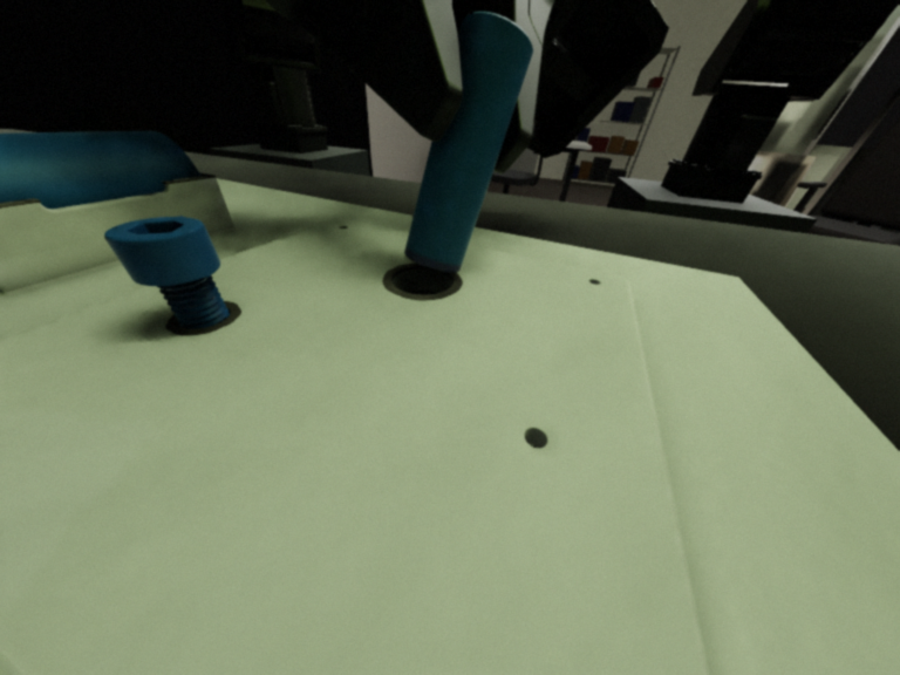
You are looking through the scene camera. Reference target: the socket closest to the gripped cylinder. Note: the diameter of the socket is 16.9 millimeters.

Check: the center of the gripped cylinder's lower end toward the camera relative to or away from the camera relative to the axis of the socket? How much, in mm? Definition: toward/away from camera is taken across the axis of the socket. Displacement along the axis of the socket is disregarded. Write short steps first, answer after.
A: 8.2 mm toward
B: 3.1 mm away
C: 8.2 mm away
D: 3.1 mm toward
Leading end at (432, 262), socket at (422, 279)
Gap along the axis ≈ 3.6 mm
Pushed straight in, it lands at (431, 274)
Its miss has a component of 5.0 px away from the camera
Scale that way ≈ 1.61 px/mm
Offset = 5.0 / 1.61 = 3.1 mm
Answer: B
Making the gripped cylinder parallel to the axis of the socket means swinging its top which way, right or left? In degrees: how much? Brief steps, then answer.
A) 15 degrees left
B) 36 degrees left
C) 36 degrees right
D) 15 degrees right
Leading end at (432, 262)
30 mm back along its center line: (467, 140)
If it were straight, that would be at (435, 130)
The difference has a component of 34.3 px right
At about 4.43 px/mm, that's 34.3 / 4.43 = 7.7 mm
Its top leans asin(7.7 / 30) = 15° that way, so its leading end points left
Answer: A
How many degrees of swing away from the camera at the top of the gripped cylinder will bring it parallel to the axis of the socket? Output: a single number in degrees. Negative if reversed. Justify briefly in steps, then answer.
If it were straight, the gripped cylinder would be seen about 66° from end-on
It's seen about 79° from end-on
Its top leans 79 - 66 = 13° away from the camera, so its leading end points toward the camera
Answer: -13
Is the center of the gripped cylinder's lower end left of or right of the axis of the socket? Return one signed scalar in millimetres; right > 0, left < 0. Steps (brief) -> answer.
Leading end at (432, 262), socket at (422, 279)
Gap along the axis ≈ 3.6 mm
Pushed straight in, it lands at (431, 274)
Its miss has a component of 8.9 px right
Scale that way ≈ 3.58 px/mm
Offset = 8.9 / 3.58 = 2.5 mm
Answer: +2.5
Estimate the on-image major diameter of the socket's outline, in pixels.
63 px
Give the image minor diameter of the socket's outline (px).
28 px
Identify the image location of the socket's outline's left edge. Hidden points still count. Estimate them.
(391, 278)
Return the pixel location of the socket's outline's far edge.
(423, 266)
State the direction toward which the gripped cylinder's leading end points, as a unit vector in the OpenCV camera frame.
[-0.31, 0.87, 0.40]
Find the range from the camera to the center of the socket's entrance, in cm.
8.2 cm
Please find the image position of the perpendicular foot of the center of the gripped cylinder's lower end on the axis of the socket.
(422, 267)
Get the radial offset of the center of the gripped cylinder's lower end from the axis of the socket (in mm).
4.0 mm
